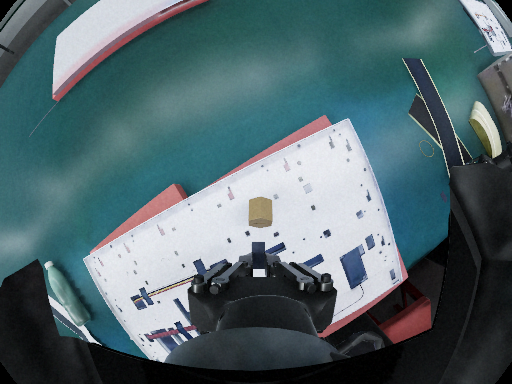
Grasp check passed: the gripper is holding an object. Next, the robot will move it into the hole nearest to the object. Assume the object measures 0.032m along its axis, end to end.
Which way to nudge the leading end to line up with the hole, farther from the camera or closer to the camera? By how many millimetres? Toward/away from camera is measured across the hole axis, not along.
Can't tell exactly from this view: probably between 2.0 mm closer and 11.0 mm farther. A closer look or another angle would help.
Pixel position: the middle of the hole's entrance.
(260, 223)
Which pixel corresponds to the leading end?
(258, 241)
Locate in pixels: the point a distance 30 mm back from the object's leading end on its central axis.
(258, 267)
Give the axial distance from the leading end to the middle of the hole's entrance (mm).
25.1 mm
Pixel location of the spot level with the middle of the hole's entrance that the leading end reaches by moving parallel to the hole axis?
(258, 221)
